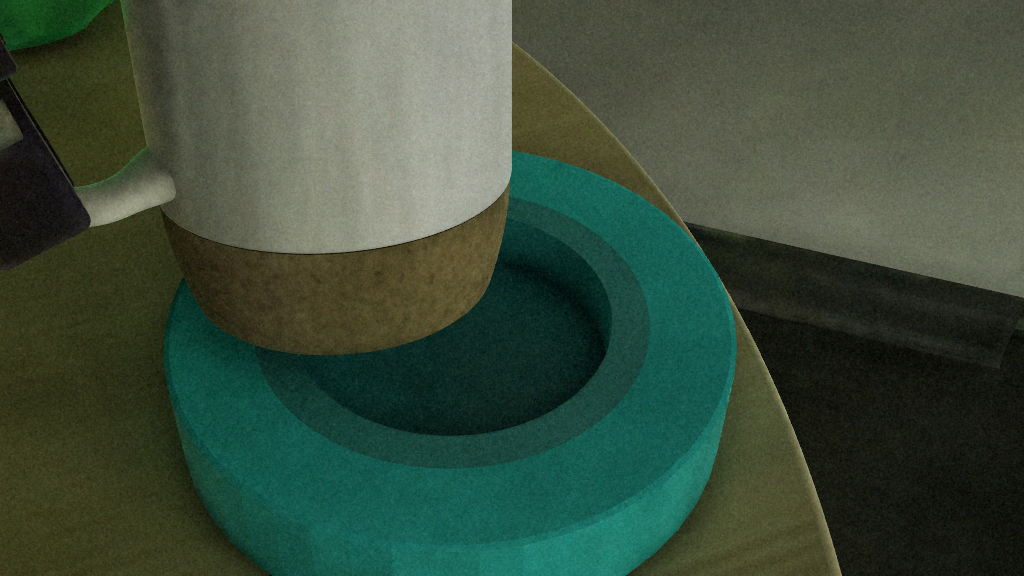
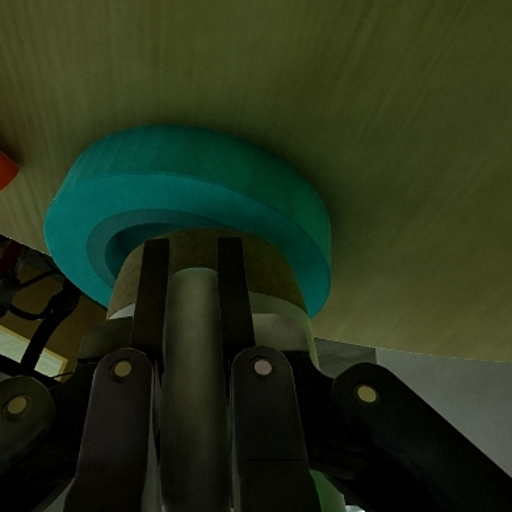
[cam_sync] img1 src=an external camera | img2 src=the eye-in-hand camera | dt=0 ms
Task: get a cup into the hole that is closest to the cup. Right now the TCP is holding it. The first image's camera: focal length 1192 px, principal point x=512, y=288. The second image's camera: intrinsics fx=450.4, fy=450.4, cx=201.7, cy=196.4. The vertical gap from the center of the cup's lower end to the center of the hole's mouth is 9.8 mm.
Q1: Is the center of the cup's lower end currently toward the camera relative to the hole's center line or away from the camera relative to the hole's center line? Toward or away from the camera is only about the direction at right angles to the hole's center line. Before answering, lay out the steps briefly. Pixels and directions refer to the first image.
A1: The first image: leading end at x=345, y=280, hole at x=453, y=312
The second image: leading end at x=204, y=269, hole at x=182, y=274
Let g be the gap along the axis, d the offset away from the first image's camera, and s the offset to the right in the first image
s ≈ -27.4 mm
In the first image it looks 8.6 mm out along the axis: 0.72 g + 0.7 d + 0.04 s = 8.6
In the second image it looks 9.6 mm across the axis (right is positive): 0.98 d - 0.21 s = 9.6
Solving: g = 9.7 mm, d = 3.9 mm
=> away
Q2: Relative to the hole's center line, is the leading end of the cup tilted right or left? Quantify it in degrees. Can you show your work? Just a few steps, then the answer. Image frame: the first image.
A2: Leading end at x=345, y=280
50 mm back along its center line: x=329, y=98
If it were straight, that would be at x=330, y=121
The difference has a component of 1.8 px left
At about 4.3 px/mm, that's 1.8 / 4.3 = 0.4 mm
Its tail end leans asin(0.4 / 50) = 0° that way
=> 0 degrees
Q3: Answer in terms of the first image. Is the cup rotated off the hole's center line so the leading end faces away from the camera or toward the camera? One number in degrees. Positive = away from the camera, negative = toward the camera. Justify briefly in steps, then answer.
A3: Leading end at x=345, y=280
50 mm back along its center line: x=329, y=98
If it were straight, that would be at x=330, y=121
The difference has a component of 28.5 px away from the camera
At about 2.43 px/mm, that's 28.5 / 2.43 = 11.7 mm
Its tail end leans asin(11.7 / 50) = 14° that way, so its leading end points toward the camera
=> -14
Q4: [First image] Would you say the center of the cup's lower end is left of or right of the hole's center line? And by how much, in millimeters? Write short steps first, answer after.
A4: Leading end at x=345, y=280, hole at x=453, y=312
Gap along the axis ≈ 9.8 mm
Pushed straight in, it lands at x=348, y=308
Its miss has a component of 104.1 px left
Scale that way ≈ 3.79 px/mm
Offset = 104.1 / 3.79 = 27.5 mm
=> left, 27.5 mm
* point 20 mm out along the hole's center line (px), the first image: x=452, y=256
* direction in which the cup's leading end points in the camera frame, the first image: [0.01, 0.87, 0.49]
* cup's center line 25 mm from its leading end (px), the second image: x=206, y=321
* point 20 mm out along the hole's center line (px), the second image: x=173, y=308
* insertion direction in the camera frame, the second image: [0.19, -0.73, 0.65]
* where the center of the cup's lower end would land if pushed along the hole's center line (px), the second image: x=208, y=252
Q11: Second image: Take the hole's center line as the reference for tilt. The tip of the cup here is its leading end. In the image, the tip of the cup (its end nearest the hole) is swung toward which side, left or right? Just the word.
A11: left
